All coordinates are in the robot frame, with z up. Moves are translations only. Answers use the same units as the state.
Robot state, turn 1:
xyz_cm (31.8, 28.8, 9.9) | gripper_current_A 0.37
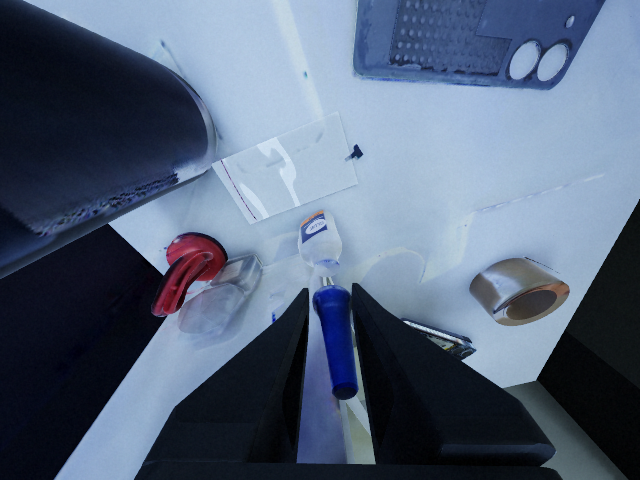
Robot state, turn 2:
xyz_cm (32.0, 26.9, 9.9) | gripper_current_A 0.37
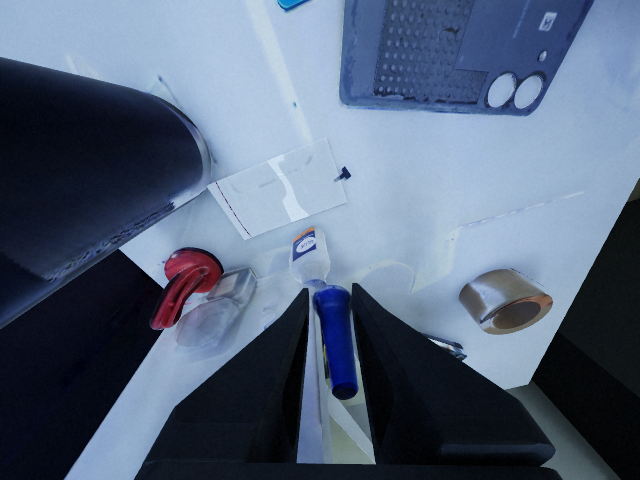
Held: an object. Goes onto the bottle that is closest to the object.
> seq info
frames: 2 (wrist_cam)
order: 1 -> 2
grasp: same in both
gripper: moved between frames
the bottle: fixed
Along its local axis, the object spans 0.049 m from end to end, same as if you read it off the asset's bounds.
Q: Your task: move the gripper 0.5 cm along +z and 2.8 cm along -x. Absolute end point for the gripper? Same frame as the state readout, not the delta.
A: (29.2, 26.9, 10.4)
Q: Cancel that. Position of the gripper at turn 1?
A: (31.8, 28.8, 9.9)
